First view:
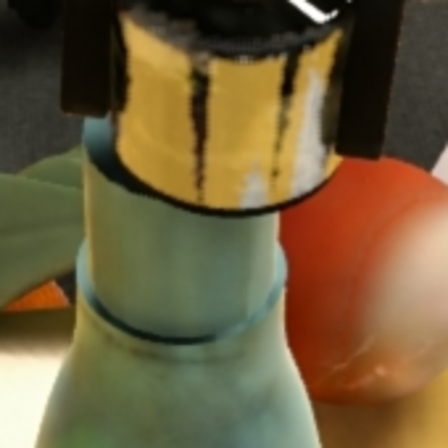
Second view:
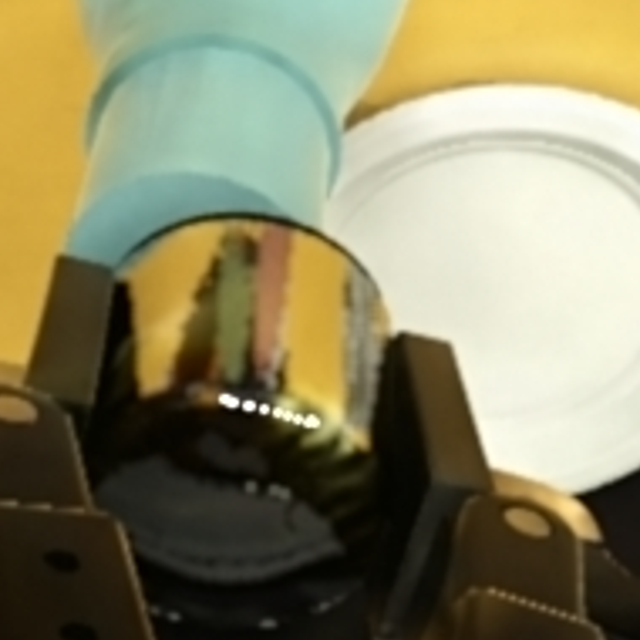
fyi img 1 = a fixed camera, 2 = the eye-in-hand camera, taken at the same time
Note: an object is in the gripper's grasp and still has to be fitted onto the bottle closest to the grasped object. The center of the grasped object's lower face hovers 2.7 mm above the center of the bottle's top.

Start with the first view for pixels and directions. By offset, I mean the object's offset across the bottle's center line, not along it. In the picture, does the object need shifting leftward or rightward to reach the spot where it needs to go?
It needs shifting leftward.

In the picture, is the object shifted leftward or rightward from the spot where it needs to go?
It's shifted rightward.

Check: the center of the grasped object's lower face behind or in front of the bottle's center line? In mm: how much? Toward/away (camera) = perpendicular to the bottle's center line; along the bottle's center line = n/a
4.2 mm in front

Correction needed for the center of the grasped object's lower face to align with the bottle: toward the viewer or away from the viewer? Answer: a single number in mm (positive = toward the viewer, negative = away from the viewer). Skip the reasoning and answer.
-4.2
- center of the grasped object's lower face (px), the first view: x=228, y=138
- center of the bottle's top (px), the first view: x=182, y=132
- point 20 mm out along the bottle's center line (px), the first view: x=184, y=34
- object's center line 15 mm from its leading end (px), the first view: x=232, y=64
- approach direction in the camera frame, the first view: [-0.01, 0.70, 0.72]
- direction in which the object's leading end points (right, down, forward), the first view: [-0.02, 0.70, 0.71]
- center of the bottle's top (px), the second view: x=190, y=282
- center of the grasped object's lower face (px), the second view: x=243, y=330
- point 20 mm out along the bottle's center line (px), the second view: x=174, y=387
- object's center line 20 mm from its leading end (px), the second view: x=232, y=438
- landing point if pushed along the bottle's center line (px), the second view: x=245, y=316
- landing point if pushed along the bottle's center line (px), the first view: x=228, y=151
